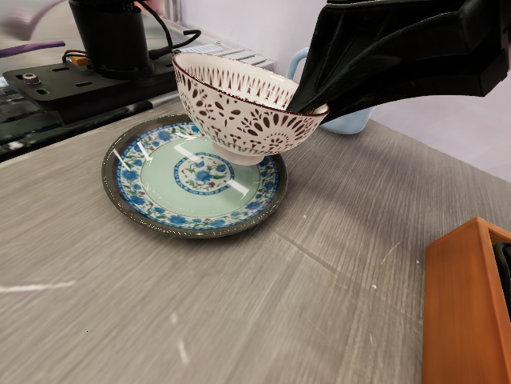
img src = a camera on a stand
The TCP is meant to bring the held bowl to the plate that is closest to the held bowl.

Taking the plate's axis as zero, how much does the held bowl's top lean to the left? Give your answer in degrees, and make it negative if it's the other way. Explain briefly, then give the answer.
Bottom at (238, 150)
50 mm back along its center line: (253, 94)
If it were straight, that would be at (246, 96)
The difference has a component of 6.7 px to the right
At about 1.34 px/mm, that's 6.7 / 1.34 = 5.0 mm
Its top leans asin(5.0 / 50) = 6° that way, so its bottom points to the left
=> -6
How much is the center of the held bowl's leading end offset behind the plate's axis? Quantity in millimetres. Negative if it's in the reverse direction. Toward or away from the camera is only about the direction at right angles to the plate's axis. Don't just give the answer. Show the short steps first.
Bottom at (238, 150), plate at (204, 159)
Gap along the axis ≈ 8.0 mm
Pushed straight in, it lands at (236, 157)
Its miss has a component of 5.5 px away from the viewer
Scale that way ≈ 0.71 px/mm
Offset = 5.5 / 0.71 = 7.7 mm
=> 7.7
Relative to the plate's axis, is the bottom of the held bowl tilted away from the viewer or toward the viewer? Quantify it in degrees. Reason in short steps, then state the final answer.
If it were straight, the held bowl would be seen about 53° from end-on
It's seen about 62° from end-on
Its top leans 62 - 53 = 9° away from the viewer, so its bottom points toward the viewer
=> 9° toward
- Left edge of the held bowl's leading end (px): (211, 144)
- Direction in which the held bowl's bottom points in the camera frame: [-0.28, 0.74, 0.61]
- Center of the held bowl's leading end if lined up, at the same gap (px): (204, 152)
